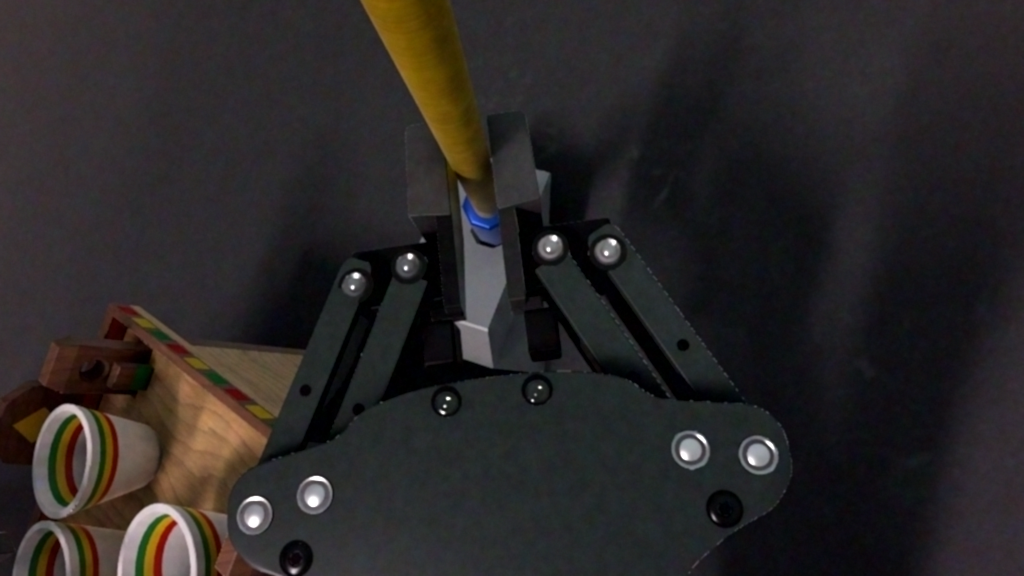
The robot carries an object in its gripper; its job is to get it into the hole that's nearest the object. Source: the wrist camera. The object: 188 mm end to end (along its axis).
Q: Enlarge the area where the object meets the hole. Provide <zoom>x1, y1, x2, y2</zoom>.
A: <zoom>390, 40, 690, 340</zoom>
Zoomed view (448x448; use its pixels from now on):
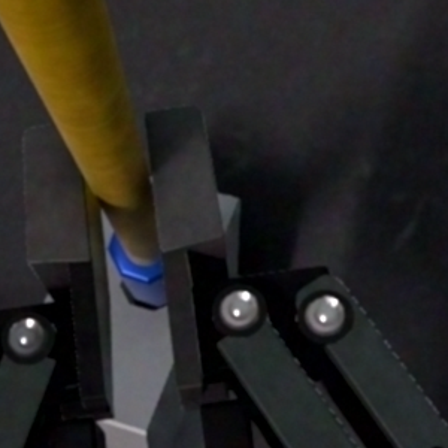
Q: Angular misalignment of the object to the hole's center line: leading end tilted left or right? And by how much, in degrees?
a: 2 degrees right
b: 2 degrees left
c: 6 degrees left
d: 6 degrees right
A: a
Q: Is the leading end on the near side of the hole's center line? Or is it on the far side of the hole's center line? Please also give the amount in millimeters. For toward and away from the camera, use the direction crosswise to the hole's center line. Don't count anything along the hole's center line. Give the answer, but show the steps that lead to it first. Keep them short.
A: Leading end at (157,274), hole at (152,283)
Gap along the axis ≈ 15.8 mm
Pushed straight in, it lands at (160,309)
Its miss has a component of 27.5 px to the near side
Scale that way ≈ 3.44 px/mm
Offset = 27.5 / 3.44 = 8.0 mm
Final answer: near side, 8.0 mm
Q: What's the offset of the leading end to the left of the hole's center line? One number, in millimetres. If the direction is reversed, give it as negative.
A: -1.3
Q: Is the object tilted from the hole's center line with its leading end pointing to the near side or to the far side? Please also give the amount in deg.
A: far side, 25 degrees
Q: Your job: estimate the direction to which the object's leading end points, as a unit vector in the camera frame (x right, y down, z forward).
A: [0.03, 0.04, 1.00]
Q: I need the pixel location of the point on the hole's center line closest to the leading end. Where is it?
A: (148,246)
